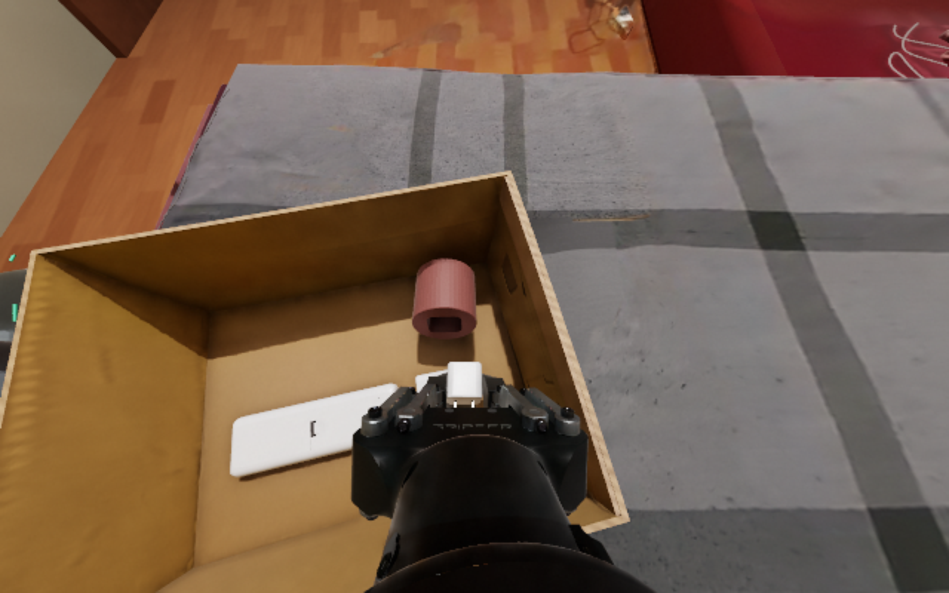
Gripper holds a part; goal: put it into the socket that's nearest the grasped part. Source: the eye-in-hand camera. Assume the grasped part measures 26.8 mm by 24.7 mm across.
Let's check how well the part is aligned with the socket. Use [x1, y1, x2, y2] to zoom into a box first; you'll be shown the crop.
[400, 290, 550, 440]
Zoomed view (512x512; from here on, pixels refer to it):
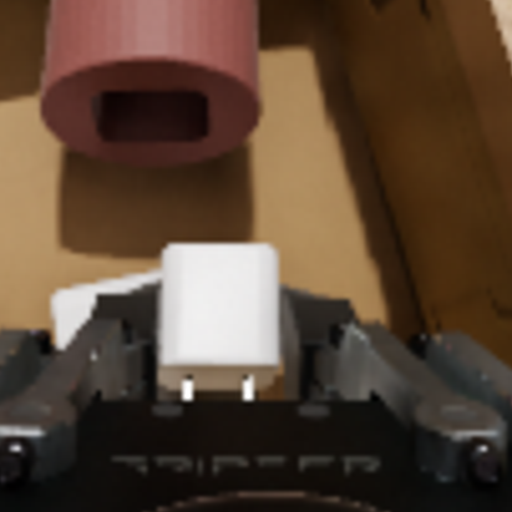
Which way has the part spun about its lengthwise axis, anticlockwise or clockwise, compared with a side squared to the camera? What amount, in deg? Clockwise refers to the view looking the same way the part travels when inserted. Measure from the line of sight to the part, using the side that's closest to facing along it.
3 deg clockwise
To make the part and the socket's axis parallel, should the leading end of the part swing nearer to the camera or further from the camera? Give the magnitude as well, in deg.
2 deg further
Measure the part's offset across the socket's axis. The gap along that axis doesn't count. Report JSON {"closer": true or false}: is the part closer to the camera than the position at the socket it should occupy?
{"closer": false}
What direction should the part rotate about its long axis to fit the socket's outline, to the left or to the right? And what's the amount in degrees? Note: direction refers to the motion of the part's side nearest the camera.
4 deg left
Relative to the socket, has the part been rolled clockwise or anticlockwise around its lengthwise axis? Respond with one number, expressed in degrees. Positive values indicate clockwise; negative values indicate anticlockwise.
4
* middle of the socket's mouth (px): (151, 117)
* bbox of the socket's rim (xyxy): [86, 88, 211, 144]
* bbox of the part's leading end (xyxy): [162, 239, 275, 275]
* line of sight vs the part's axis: 71 deg
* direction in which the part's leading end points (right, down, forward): [-0.01, -0.84, 0.55]
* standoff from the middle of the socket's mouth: 32.2 mm
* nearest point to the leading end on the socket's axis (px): (148, 241)
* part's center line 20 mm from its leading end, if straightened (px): (219, 343)
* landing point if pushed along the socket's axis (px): (216, 137)
